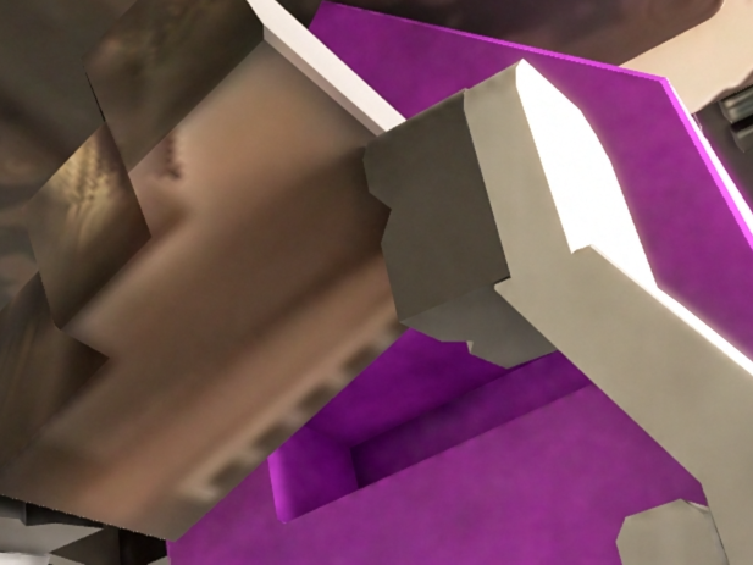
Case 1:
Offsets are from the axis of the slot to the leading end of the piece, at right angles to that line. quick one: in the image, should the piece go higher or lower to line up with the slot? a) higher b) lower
a

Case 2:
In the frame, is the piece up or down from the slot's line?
It's down from the line in the frame.

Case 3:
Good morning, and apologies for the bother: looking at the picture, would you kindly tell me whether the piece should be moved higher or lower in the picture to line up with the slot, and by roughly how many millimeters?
Higher, by 3.1 mm

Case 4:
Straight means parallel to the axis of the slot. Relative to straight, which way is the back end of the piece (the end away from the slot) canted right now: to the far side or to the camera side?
Far side

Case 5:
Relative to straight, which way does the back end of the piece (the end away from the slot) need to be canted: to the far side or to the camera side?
Camera side

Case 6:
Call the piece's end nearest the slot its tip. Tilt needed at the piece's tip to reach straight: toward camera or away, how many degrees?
Away, 3°

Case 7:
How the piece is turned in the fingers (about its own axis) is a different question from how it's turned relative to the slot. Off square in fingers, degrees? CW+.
-21°

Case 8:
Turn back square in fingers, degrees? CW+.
+21°

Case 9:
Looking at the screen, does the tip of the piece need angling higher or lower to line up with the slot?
Lower

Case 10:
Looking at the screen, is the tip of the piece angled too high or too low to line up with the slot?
Too high

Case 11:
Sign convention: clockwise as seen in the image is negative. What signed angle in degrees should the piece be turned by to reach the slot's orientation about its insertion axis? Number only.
-16

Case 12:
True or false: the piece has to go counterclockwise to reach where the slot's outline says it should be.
False.
